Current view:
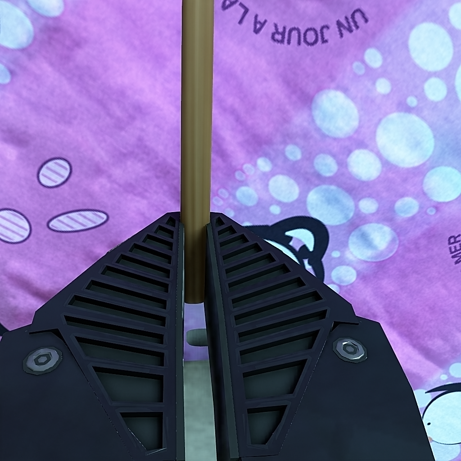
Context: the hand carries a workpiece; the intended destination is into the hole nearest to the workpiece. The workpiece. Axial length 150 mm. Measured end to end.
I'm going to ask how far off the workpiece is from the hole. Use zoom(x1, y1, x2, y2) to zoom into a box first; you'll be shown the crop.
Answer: zoom(120, 190, 310, 380)
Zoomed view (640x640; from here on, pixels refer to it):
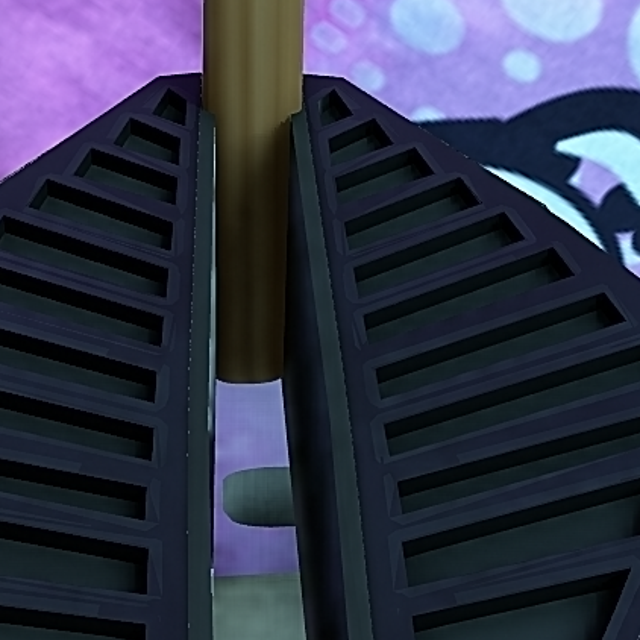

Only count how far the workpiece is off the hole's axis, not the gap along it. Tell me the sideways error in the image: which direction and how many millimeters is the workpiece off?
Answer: Left, 3 mm

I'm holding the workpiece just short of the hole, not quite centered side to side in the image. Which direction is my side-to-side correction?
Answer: Rightward.

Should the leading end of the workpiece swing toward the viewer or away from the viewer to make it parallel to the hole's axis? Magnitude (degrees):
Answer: toward, 6 degrees

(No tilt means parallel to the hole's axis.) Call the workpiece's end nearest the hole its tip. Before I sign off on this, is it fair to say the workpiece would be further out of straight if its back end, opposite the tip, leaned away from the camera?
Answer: No

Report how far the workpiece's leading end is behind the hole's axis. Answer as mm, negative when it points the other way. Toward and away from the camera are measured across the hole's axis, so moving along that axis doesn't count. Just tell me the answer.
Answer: 0
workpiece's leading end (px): (248, 371)
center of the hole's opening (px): (281, 495)
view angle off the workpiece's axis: 50 degrees
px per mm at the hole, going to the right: 11.6
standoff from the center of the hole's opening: 13 mm
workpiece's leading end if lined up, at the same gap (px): (283, 374)
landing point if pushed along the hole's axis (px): (248, 492)
